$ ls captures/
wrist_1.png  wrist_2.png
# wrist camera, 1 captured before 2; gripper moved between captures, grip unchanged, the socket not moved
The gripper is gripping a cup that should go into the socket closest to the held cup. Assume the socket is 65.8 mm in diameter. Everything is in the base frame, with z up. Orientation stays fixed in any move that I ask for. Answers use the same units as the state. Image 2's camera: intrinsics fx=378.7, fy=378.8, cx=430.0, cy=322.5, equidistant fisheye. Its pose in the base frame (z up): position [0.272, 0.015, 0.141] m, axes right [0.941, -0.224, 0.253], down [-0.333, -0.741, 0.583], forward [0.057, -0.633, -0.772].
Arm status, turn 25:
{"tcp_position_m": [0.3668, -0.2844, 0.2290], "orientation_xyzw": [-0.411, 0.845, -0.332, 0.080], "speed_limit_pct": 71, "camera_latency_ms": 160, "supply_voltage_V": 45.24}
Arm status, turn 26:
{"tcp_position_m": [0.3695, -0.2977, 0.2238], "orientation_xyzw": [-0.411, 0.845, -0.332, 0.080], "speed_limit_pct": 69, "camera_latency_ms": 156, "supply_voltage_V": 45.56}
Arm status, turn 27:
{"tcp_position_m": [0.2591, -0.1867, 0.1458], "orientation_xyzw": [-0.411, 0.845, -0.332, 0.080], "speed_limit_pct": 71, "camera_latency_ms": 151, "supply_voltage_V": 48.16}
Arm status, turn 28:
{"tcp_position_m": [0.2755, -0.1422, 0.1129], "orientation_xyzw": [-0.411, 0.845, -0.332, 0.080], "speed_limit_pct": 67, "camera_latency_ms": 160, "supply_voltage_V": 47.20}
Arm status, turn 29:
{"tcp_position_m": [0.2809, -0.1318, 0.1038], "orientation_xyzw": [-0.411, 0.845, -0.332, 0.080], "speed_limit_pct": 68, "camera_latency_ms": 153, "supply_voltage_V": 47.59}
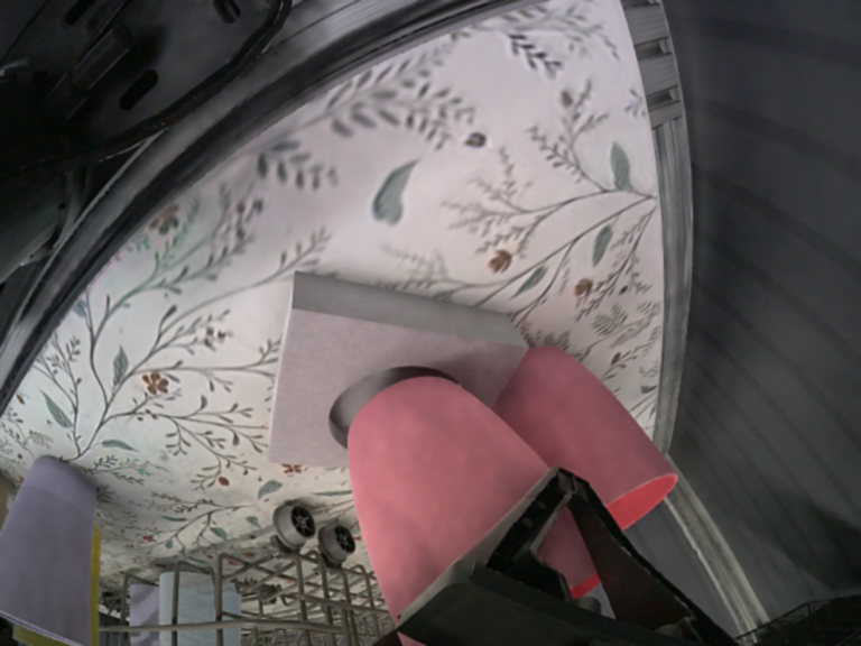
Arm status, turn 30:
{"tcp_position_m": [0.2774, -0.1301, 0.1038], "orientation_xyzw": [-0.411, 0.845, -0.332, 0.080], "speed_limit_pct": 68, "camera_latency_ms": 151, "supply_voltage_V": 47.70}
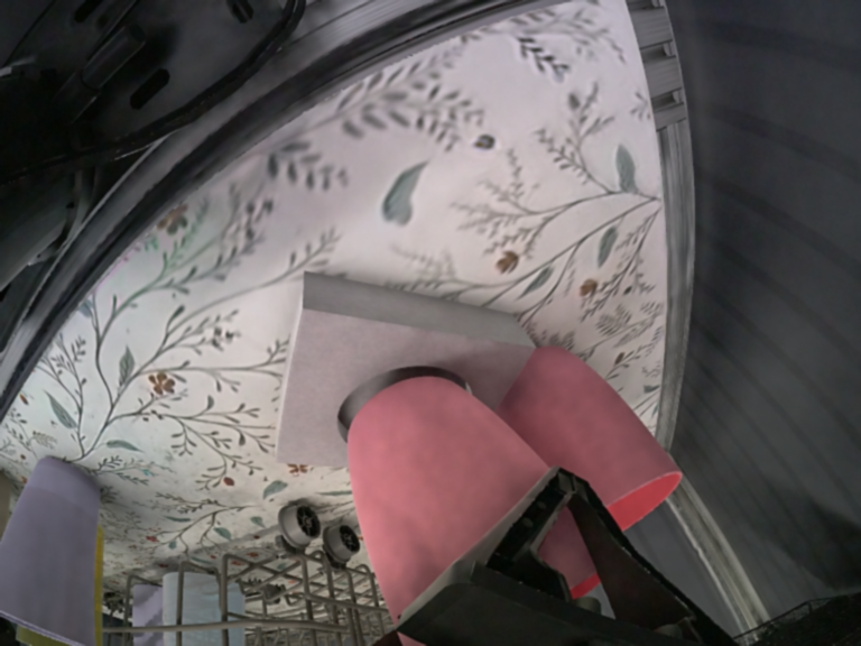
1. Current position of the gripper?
[0.2774, -0.1301, 0.1038]

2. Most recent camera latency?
151 ms
